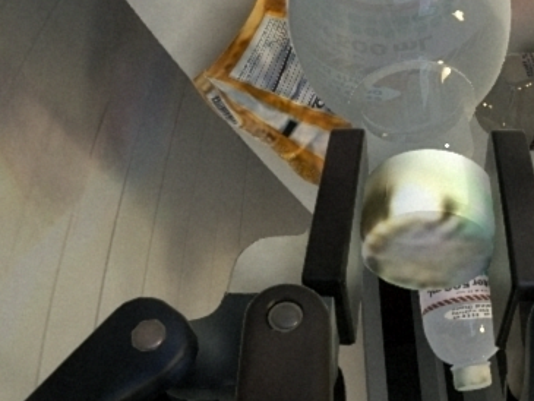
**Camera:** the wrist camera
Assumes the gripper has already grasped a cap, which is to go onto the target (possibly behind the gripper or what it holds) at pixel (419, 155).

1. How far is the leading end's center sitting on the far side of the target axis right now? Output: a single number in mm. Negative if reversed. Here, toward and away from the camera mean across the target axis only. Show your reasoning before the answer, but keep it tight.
Leading end at [428, 200], target at [419, 155]
Gap along the axis ≈ 11.4 mm
Pushed straight on, it lands at [422, 155]
Its miss has a component of 0.4 px toward the camera
Scale that way ≈ 2.67 px/mm
Offset = 0.4 / 2.67 = 0.1 mm
Answer: -0.1

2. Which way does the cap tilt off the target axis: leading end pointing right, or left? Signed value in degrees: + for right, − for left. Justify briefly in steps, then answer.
Leading end at [428, 200]
10 mm back along its center line: [428, 237]
If it were straight, that would be at [434, 243]
The difference has a component of 5.6 px left
At about 5.24 px/mm, that's 5.6 / 5.24 = 1.1 mm
Its back end leans asin(1.1 / 10) = 6° that way, so its leading end points right
Answer: 6

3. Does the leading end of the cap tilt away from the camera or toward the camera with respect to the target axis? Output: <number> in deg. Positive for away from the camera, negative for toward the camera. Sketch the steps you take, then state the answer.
If it were straight, the cap would be seen about 60° from end-on
It's seen about 46° from end-on
Its back end leans 60 - 46 = 14° toward the camera, so its leading end points away from the camera
Answer: 14
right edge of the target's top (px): [474, 147]
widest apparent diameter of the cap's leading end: 133 px
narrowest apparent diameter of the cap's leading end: 92 px
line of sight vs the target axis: 55 deg
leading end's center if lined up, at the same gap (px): [425, 200]
